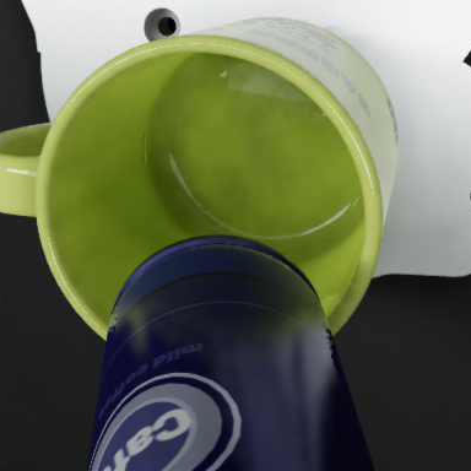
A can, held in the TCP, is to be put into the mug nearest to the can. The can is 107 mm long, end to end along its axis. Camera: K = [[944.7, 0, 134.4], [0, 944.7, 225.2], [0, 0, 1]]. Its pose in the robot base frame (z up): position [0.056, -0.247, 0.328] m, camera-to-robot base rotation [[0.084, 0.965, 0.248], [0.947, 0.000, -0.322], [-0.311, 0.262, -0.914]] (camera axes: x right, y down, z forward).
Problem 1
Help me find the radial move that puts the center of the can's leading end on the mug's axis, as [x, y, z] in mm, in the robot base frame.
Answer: [-25.0, -5.7, 0.0]

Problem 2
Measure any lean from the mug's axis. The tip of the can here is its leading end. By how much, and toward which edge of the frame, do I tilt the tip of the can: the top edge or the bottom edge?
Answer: 6° toward the bottom edge

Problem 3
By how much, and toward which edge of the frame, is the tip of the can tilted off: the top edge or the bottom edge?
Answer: 6° toward the top edge

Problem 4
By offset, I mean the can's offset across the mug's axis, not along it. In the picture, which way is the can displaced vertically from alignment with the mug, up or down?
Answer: Down

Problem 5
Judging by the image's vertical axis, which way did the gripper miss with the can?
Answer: Down

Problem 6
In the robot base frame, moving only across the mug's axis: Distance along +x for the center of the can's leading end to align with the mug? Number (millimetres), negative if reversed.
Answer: -25.0

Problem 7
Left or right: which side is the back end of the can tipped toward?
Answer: Right
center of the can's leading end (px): (216, 332)
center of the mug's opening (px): (197, 217)
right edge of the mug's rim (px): (366, 232)
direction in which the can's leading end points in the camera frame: [0.04, -0.37, 0.93]
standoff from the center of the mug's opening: 10.7 mm
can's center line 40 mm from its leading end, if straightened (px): (168, 408)
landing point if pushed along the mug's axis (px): (226, 316)
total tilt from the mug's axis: 17°
